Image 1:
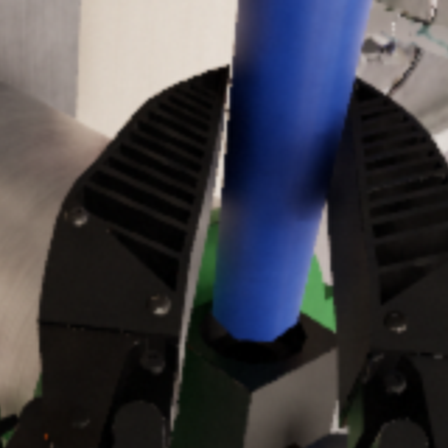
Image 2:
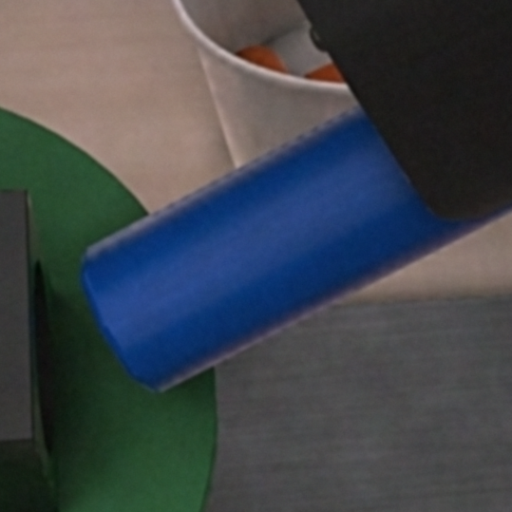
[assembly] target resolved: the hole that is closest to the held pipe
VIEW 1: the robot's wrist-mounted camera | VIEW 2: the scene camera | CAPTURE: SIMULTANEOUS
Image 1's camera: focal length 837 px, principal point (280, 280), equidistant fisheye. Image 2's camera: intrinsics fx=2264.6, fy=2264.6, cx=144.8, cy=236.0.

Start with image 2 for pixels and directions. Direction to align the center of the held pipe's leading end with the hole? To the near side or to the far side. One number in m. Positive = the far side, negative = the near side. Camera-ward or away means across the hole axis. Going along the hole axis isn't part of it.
0.0013
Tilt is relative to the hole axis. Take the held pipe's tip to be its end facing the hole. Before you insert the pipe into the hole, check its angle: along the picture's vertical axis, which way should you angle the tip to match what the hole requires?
Up
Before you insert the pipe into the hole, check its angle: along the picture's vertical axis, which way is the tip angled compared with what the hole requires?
Down
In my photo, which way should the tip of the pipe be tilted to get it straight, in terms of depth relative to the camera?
Toward the camera
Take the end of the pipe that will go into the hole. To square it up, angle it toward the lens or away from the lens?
Toward the lens
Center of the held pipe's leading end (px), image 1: (255, 306)
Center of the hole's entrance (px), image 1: (252, 331)
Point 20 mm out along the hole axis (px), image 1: (261, 269)
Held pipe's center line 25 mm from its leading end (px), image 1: (263, 250)
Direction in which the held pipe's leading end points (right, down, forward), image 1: [-0.11, 0.56, 0.82]
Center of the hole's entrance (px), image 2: (43, 358)
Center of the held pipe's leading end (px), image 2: (115, 324)
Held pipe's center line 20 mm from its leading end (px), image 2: (234, 262)
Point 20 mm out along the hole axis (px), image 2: (178, 349)
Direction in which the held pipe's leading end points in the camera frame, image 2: [-0.87, 0.46, 0.19]
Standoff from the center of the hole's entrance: 0.0110 m
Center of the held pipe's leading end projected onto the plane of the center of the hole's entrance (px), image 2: (40, 329)
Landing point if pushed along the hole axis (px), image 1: (250, 341)
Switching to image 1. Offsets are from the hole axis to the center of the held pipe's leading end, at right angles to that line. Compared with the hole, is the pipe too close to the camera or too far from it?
Too close
